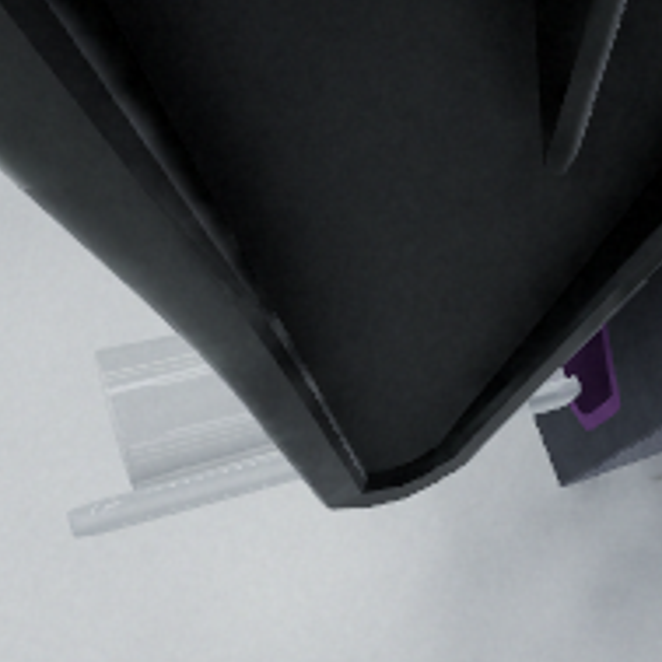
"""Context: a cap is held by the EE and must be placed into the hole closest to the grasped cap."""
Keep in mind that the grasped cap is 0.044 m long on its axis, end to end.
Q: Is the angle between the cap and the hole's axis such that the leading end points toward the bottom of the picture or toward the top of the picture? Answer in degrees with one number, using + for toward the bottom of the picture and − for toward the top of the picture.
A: -1
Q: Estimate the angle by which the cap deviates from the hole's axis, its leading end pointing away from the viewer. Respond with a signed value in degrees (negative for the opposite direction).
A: -3
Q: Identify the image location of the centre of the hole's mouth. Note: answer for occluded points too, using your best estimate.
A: (566,328)
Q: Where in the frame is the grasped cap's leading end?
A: (546,333)
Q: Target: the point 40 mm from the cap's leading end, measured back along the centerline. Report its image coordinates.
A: (112,441)
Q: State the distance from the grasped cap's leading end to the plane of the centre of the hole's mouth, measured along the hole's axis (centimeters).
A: 0.20 cm
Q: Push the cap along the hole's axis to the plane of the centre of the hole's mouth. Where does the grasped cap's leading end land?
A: (562,329)
